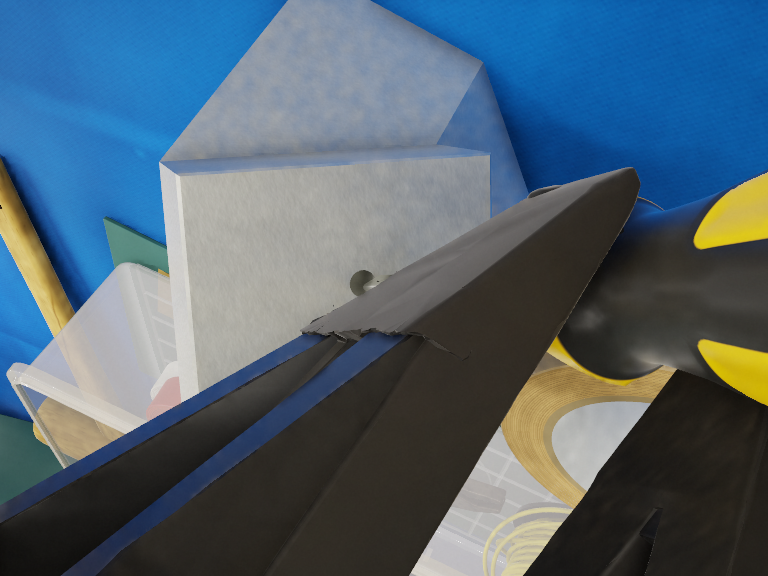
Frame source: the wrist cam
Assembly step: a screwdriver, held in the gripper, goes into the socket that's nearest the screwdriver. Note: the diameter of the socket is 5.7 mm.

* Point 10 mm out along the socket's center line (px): (378, 293)
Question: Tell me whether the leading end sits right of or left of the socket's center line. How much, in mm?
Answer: Right, 0.2 mm
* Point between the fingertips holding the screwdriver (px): (665, 258)
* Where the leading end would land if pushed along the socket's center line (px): (363, 285)
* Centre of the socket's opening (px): (362, 283)
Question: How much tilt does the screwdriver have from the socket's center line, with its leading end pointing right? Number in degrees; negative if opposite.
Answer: -3
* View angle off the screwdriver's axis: 21°
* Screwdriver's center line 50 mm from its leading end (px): (482, 289)
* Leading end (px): (366, 287)
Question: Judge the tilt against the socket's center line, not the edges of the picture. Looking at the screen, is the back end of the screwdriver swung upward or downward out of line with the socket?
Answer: upward
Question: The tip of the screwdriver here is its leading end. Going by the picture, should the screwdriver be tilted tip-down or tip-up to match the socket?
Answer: tip-up
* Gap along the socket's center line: 1.8 mm
